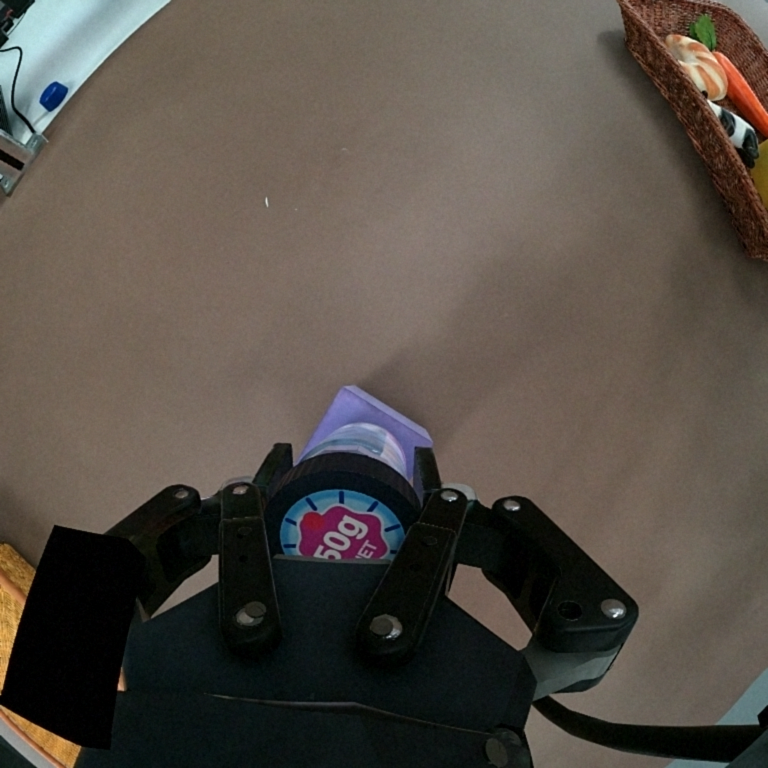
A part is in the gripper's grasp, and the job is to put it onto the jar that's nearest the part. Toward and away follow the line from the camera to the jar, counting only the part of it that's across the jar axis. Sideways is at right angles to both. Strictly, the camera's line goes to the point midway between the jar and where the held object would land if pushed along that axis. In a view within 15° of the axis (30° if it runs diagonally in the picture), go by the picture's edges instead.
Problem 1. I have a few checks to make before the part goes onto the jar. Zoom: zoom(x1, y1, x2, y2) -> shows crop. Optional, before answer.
zoom(200, 390, 450, 640)
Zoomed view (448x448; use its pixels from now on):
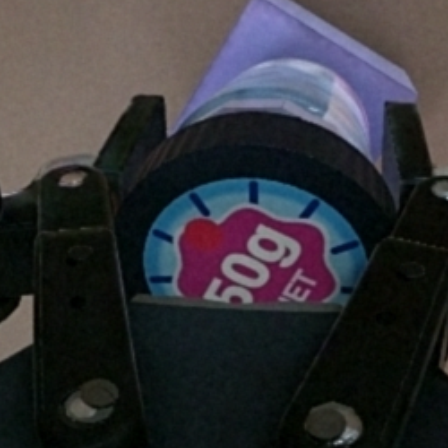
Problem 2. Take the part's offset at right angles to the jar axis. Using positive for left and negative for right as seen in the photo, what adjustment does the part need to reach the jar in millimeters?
+2 mm
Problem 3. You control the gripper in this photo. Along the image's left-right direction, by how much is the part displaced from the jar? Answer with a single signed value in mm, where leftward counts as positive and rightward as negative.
-2 mm
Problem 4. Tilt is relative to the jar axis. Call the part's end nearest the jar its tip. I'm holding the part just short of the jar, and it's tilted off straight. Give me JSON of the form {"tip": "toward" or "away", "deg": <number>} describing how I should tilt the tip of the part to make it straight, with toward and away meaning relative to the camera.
{"tip": "away", "deg": 11}
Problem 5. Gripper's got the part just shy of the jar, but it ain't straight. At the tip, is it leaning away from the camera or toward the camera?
Toward
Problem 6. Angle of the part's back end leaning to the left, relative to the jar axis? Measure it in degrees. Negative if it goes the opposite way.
-6
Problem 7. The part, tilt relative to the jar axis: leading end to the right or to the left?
Left
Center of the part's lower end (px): (261, 234)
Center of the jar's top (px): (257, 212)
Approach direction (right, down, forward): [0.04, -0.01, 1.00]
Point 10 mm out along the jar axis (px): (250, 229)
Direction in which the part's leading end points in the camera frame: [0.01, -0.23, 0.97]
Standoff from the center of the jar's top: 11 mm
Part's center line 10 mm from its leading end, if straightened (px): (254, 253)
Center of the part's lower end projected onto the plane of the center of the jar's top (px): (268, 216)
